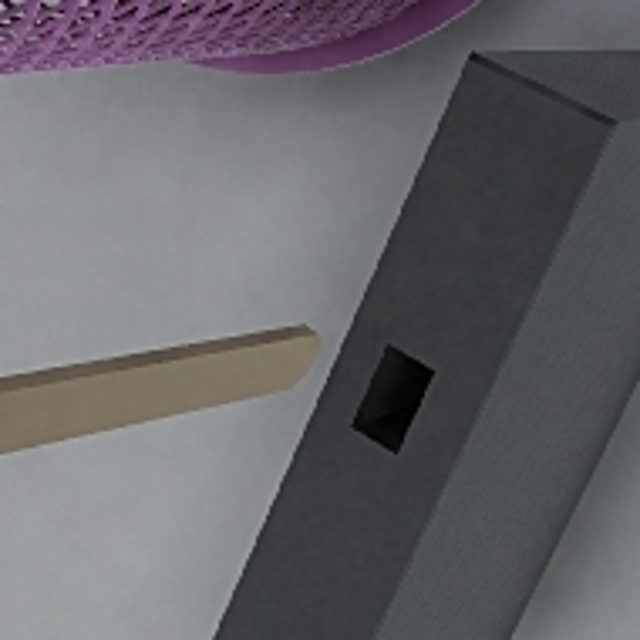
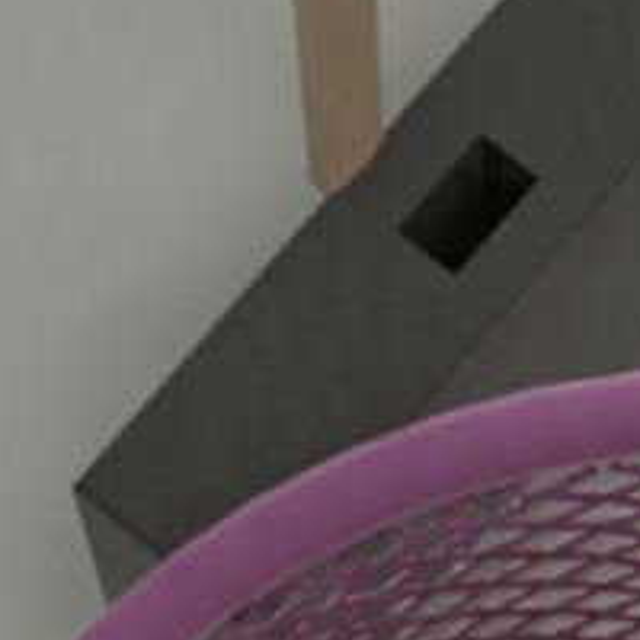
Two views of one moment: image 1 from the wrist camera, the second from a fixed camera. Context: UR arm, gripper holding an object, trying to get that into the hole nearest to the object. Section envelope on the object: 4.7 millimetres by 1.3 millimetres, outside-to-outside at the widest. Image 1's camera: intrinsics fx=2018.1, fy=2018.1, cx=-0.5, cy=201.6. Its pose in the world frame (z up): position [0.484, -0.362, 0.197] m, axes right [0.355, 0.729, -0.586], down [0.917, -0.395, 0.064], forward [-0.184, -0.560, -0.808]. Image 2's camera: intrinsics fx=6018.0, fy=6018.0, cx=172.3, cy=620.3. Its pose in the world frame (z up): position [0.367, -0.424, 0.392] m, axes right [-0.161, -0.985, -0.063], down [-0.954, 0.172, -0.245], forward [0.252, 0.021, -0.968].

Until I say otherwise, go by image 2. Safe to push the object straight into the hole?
No. Twist the object 4 degrees counterclockwise, as seen from its tail end. Shift the object 6.9 mm right and 5.1 mm away from the camera. Then slide it straight in.
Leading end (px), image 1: (307, 354)
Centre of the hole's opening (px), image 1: (392, 399)
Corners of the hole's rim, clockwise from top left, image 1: (387, 343), (435, 371), (397, 455), (350, 427)
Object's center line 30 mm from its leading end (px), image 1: (63, 403)
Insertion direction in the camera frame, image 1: [0.59, -0.06, 0.81]
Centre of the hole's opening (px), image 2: (467, 204)
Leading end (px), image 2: (347, 167)
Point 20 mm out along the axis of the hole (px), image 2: (462, 96)
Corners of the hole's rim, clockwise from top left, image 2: (481, 132), (540, 179), (454, 276), (395, 230)
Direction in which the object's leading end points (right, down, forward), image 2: [0.05, 0.21, 0.98]
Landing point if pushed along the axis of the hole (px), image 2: (361, 294)
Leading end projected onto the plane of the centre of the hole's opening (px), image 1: (446, 317)

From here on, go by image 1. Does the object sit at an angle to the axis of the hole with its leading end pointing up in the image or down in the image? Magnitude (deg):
Down, 2 degrees

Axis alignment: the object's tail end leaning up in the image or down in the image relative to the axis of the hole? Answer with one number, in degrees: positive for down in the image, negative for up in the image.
-2
